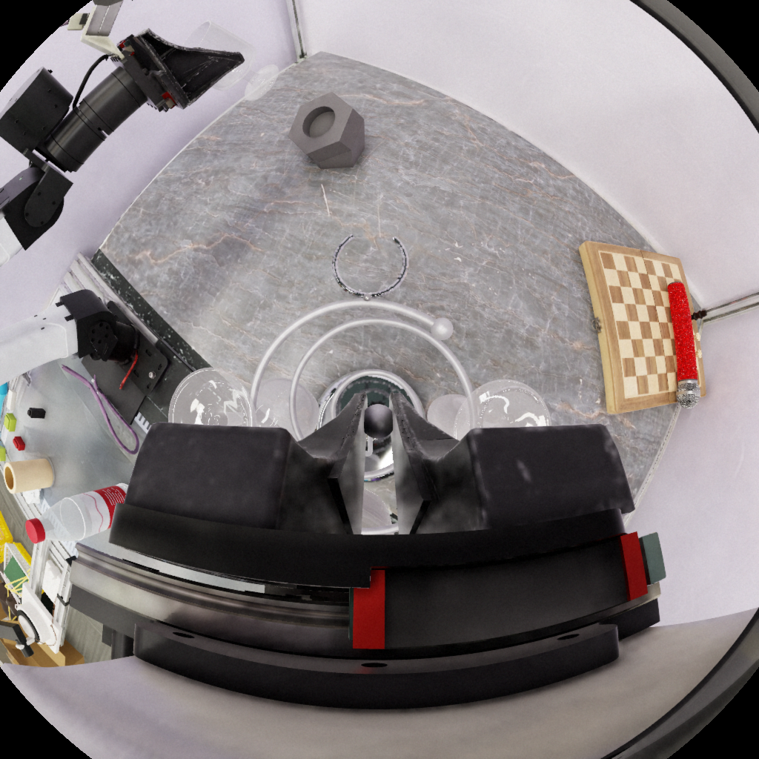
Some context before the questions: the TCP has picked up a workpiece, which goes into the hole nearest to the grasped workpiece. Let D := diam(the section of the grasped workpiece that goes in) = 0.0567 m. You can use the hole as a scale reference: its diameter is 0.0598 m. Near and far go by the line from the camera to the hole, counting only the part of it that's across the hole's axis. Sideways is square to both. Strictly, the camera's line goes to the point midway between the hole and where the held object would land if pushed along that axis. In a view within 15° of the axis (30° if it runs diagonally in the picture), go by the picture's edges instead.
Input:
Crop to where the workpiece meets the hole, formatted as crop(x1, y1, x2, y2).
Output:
crop(230, 30, 400, 200)
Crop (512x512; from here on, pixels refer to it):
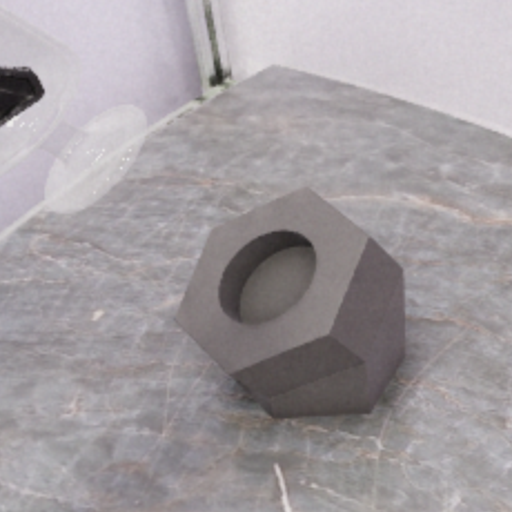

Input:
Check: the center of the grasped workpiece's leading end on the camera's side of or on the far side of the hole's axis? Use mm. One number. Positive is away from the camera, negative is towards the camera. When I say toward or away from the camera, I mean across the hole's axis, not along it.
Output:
-6.6

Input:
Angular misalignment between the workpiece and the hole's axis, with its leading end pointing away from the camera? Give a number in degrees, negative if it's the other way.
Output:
-8

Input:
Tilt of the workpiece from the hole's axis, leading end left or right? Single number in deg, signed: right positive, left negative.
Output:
1

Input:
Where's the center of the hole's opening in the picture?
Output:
(266, 276)

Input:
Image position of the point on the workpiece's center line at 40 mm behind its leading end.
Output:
(28, 120)

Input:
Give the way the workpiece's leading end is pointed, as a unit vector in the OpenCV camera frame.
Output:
[0.46, -0.15, 0.88]

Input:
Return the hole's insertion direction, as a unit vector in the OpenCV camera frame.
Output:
[0.37, -0.24, 0.90]

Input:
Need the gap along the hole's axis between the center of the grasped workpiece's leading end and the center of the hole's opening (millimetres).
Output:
141.9 mm

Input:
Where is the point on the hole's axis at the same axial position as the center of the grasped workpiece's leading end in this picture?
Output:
(89, 158)

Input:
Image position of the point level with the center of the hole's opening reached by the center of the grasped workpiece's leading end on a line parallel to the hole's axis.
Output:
(274, 280)
